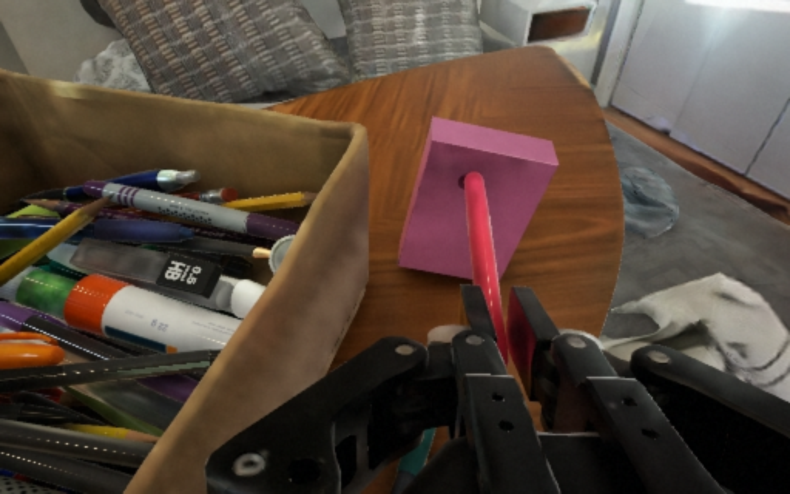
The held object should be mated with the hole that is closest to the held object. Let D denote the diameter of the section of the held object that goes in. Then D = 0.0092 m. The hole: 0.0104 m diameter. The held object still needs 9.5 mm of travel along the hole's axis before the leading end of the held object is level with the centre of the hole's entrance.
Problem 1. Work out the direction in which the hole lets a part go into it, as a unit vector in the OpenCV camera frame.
[0.08, -0.69, 0.72]
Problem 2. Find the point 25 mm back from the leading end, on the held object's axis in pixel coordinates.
(477, 213)
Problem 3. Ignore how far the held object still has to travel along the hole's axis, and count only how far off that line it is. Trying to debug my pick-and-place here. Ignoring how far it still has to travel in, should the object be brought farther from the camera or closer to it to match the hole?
Farther
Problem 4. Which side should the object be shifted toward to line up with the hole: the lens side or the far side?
the far side
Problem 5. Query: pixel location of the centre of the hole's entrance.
(468, 182)
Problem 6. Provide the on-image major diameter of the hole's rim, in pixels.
21 px
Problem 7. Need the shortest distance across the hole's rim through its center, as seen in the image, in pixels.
17 px
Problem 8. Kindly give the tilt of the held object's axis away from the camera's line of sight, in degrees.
39°
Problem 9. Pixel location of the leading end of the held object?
(473, 177)
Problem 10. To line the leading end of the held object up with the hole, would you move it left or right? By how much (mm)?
Left, 3 mm
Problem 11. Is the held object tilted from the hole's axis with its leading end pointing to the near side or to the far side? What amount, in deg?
Near side, 4°
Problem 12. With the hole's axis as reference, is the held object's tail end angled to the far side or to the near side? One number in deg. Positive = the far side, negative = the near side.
4
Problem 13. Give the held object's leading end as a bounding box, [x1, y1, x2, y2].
[464, 170, 482, 183]
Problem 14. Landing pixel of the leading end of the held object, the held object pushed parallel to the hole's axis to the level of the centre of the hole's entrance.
(472, 165)
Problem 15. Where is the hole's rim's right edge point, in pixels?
(478, 181)
